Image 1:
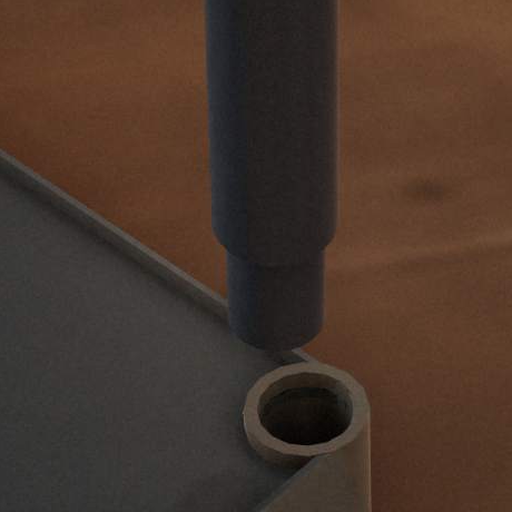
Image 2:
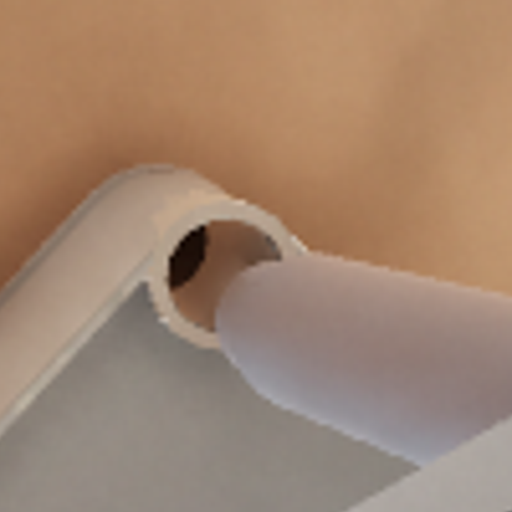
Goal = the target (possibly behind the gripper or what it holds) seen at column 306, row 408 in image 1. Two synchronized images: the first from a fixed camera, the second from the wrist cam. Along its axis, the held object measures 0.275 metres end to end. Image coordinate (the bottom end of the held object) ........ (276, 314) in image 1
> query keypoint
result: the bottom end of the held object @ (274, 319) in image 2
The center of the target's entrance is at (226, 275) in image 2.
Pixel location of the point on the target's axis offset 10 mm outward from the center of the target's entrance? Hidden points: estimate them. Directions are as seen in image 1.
(304, 357)
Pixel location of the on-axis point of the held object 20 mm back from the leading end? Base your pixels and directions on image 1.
(274, 207)
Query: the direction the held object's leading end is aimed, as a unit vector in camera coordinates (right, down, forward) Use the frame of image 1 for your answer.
[0.02, 0.69, 0.73]
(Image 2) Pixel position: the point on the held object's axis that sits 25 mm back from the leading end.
(325, 336)
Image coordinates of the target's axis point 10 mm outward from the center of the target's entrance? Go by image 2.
(240, 281)
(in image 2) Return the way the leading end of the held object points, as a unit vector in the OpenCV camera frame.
[-0.41, 0.03, 0.91]
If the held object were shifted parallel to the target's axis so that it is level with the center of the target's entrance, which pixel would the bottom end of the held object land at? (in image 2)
(244, 304)
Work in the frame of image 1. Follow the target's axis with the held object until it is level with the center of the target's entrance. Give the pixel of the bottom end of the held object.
(281, 419)
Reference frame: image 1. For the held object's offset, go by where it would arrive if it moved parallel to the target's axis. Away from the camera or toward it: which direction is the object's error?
Toward the camera.
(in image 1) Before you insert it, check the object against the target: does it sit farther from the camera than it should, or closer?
Closer
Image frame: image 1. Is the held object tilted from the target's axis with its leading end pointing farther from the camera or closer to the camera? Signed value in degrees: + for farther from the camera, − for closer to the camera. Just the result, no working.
+2
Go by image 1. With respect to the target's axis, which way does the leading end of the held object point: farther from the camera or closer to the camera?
Farther
